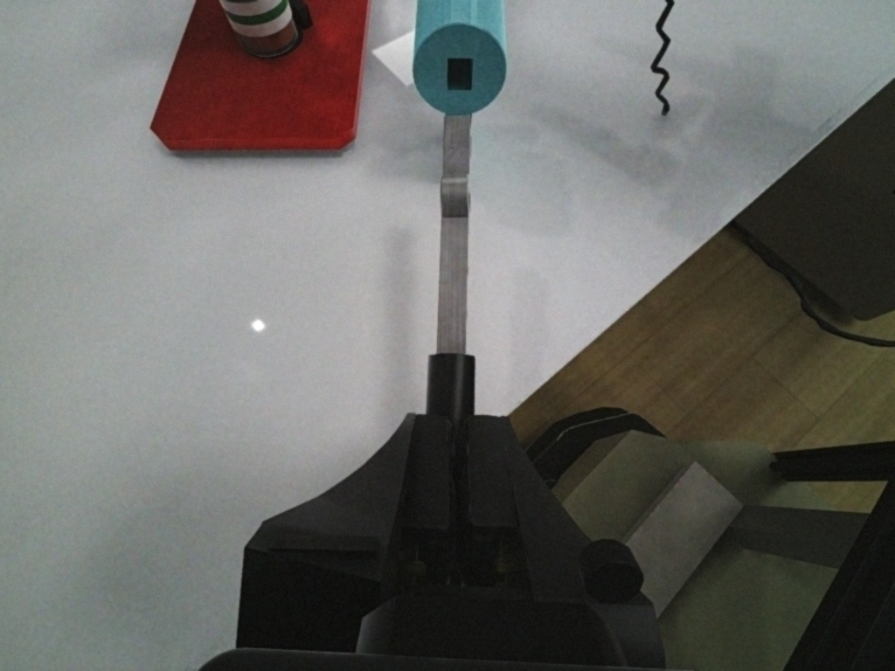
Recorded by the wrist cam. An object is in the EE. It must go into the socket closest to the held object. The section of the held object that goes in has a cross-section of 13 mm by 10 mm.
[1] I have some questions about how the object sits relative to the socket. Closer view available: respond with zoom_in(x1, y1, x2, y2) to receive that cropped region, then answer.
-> zoom_in(350, 0, 590, 240)
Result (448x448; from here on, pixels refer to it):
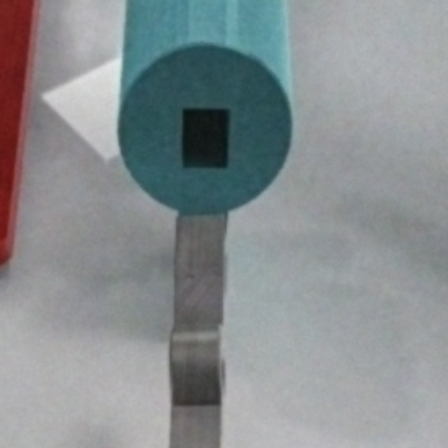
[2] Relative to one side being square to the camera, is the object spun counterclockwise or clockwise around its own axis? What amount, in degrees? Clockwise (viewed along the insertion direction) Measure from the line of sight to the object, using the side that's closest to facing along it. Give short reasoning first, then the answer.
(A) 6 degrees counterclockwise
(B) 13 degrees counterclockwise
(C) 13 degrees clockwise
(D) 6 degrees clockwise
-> Across its leading end, its midline runs from (179, 238) to (226, 235)
Square to the camera, that would run from (179, 236) to (226, 237)
So it's rolled about 6° counterclockwise
Answer: A
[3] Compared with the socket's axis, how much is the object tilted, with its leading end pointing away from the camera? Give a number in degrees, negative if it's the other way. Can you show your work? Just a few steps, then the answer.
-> If it were straight, the object would be seen about 41° from end-on
It's seen about 50° from end-on
Its tail end leans 50 - 41 = 9° away from the camera, so its leading end points toward the camera
Answer: -9
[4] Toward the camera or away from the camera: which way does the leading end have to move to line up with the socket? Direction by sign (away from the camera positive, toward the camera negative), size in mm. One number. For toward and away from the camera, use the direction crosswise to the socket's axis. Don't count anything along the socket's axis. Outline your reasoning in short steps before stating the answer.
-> Leading end at (202, 237), socket at (204, 139)
Gap along the axis ≈ 31.0 mm
Pushed straight in, it lands at (203, 136)
Its miss has a component of 2.5 px toward the camera
Scale that way ≈ 4.24 px/mm
Offset = 2.5 / 4.24 = 0.6 mm
Answer: 0.6
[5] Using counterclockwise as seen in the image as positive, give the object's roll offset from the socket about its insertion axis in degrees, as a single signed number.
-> 6
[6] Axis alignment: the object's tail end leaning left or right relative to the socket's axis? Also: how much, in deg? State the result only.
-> Left, 1 degree
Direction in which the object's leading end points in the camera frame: [0.03, -0.98, 0.21]
